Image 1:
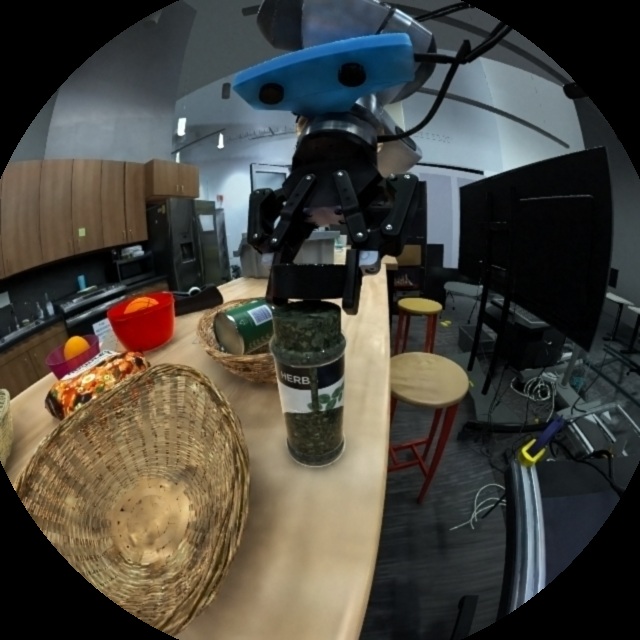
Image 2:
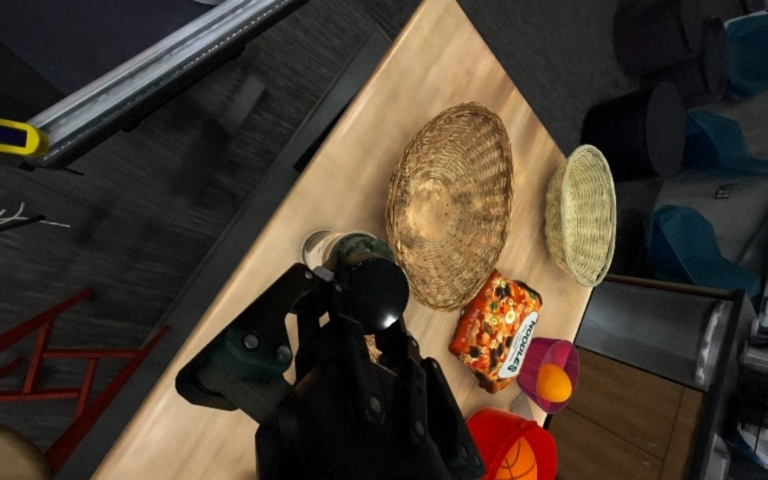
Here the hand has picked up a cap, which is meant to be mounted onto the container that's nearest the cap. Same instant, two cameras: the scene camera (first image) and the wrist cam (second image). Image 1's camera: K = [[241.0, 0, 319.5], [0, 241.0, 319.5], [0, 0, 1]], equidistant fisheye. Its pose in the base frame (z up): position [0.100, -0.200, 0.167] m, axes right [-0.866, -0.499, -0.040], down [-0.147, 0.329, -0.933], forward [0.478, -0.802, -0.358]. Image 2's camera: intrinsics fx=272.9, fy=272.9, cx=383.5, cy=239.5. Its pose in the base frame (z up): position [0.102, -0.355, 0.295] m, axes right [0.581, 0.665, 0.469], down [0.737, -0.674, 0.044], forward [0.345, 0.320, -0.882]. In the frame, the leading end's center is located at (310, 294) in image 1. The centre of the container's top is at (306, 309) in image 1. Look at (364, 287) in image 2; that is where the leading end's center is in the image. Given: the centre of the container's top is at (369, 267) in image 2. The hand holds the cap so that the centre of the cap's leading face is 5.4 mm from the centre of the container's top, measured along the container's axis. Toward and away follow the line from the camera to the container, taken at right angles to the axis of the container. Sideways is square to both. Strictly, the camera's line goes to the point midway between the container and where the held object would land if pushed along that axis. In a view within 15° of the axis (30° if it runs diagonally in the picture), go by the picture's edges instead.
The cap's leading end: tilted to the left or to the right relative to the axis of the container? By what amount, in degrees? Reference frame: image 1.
Left, 3°
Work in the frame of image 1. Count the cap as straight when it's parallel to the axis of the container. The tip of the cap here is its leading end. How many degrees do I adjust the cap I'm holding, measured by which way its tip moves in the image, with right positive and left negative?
3°
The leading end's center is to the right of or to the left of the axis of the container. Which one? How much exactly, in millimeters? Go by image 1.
Right, 3 mm
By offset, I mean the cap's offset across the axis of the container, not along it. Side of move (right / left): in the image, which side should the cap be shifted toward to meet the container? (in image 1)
Left
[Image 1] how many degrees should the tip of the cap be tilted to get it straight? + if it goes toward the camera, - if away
-8°
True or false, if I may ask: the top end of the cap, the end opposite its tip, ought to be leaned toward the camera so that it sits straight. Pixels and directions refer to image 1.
True
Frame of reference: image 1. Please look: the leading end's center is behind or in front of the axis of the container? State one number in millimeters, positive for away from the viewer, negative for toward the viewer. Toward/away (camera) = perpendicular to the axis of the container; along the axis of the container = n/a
14
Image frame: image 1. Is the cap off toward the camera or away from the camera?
away from the camera
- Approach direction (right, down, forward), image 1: [0.04, 0.93, 0.36]
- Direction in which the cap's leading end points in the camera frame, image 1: [-0.01, 0.98, 0.22]
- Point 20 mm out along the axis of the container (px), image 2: (383, 271)
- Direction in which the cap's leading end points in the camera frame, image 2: [-0.38, -0.17, 0.91]
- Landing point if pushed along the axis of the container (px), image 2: (360, 286)
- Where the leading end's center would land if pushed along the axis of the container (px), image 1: (311, 302)
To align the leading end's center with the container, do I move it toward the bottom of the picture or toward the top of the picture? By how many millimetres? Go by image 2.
Up, 14 mm
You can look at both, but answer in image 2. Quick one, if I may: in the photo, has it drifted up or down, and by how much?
Down, 14 mm
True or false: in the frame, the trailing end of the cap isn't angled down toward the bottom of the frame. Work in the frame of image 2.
False
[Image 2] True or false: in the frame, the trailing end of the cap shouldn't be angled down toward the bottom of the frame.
True
